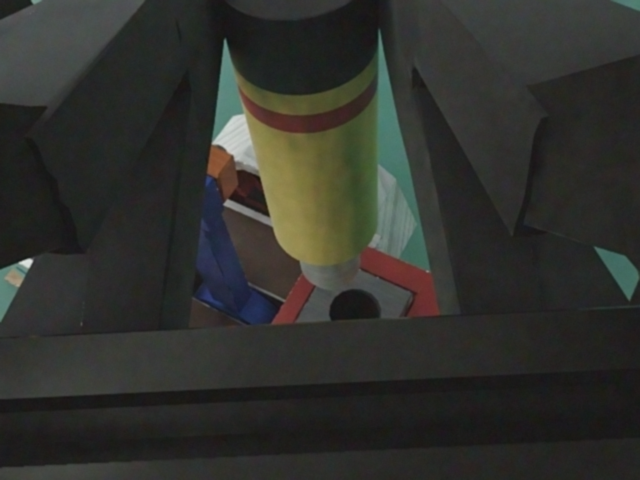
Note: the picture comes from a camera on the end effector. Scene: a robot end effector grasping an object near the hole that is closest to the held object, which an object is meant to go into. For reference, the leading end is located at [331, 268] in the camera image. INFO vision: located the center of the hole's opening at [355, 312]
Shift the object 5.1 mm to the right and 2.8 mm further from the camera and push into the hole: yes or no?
Yes. It's already straight, so go ahead.
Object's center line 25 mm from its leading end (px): [324, 209]
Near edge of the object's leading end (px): [333, 291]
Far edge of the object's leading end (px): [329, 245]
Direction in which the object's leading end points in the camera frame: [0.07, 0.51, 0.85]
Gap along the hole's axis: 33.1 mm
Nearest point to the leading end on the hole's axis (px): [351, 256]
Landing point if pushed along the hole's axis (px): [337, 322]
